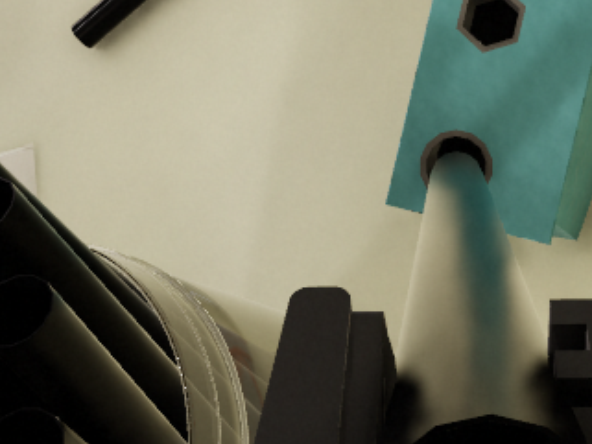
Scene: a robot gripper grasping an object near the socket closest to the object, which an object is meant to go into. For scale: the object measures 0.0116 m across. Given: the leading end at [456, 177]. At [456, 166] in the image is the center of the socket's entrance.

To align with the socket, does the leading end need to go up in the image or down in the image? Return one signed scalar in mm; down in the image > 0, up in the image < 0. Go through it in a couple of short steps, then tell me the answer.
Leading end at [456, 177], socket at [456, 166]
Gap along the axis ≈ 3.2 mm
Pushed straight in, it lands at [457, 176]
Its miss has a component of 9.5 px down in the image
Scale that way ≈ 4.43 px/mm
Offset = 9.5 / 4.43 = 2.1 mm
Answer: -2.1
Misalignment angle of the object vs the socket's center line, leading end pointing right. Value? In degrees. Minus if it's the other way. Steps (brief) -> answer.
Leading end at [456, 177]
50 mm back along its center line: [458, 200]
If it were straight, that would be at [436, 200]
The difference has a component of 21.9 px right
At about 5.61 px/mm, that's 21.9 / 5.61 = 3.9 mm
Its tail end leans asin(3.9 / 50) = 4° that way, so its leading end points left
Answer: -4
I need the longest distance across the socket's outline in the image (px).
61 px
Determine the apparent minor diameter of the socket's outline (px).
59 px
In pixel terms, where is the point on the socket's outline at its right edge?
[486, 166]
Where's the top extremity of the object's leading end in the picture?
[456, 151]
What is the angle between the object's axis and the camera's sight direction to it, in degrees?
5°
